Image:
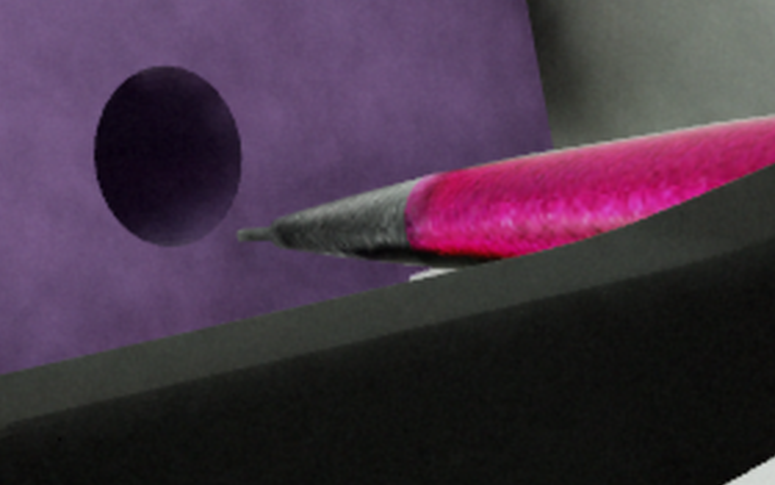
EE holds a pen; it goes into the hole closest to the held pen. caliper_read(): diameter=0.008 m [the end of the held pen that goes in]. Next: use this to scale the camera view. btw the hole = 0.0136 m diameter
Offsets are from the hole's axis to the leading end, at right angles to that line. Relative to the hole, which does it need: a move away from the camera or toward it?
toward
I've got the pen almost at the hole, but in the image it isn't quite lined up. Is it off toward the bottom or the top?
bottom
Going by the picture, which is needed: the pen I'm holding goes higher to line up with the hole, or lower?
higher
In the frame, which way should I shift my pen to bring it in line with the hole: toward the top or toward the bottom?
top
